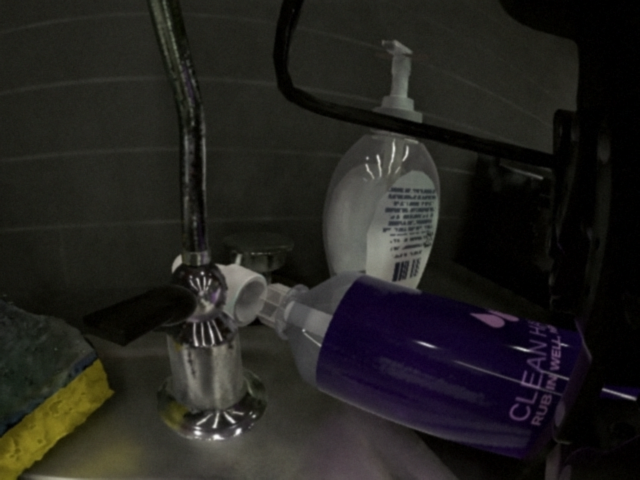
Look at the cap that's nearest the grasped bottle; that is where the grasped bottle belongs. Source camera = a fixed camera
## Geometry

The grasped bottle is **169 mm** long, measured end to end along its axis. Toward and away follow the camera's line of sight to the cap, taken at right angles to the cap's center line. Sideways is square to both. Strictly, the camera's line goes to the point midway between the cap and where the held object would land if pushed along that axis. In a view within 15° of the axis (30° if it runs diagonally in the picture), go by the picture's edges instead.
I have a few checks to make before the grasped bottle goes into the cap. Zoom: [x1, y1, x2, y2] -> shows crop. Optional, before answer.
[180, 140, 430, 390]
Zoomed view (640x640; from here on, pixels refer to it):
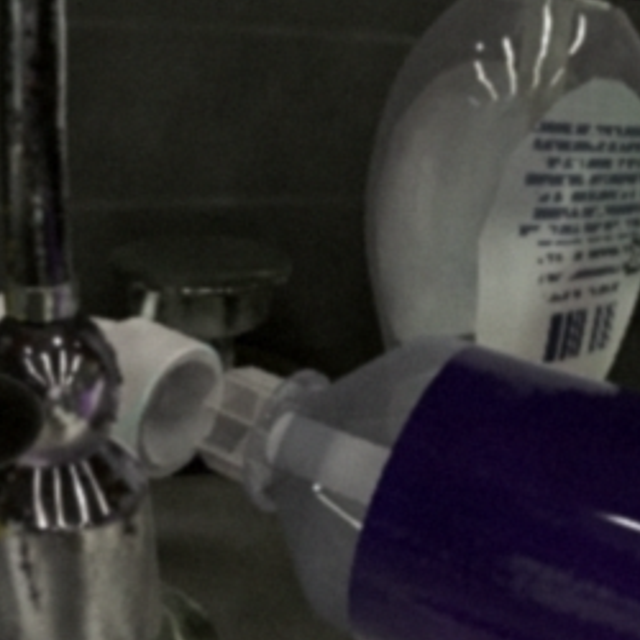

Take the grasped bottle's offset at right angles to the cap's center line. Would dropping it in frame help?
Yes

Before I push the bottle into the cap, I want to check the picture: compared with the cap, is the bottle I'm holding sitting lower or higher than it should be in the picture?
higher
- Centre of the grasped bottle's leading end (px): (229,416)
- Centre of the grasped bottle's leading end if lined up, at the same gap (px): (223,433)
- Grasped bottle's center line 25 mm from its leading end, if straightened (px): (357,473)

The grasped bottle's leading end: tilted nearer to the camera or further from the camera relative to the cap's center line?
Further
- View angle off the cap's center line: 57 deg
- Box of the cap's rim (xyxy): [142, 358, 216, 464]
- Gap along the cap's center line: 10 mm
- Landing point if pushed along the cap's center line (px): (187,396)

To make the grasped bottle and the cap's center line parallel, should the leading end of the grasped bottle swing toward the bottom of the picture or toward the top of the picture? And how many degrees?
1 deg up
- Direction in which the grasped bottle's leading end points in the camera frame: [-0.86, -0.23, 0.46]
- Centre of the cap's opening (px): (181,412)
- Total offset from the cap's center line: 3 mm
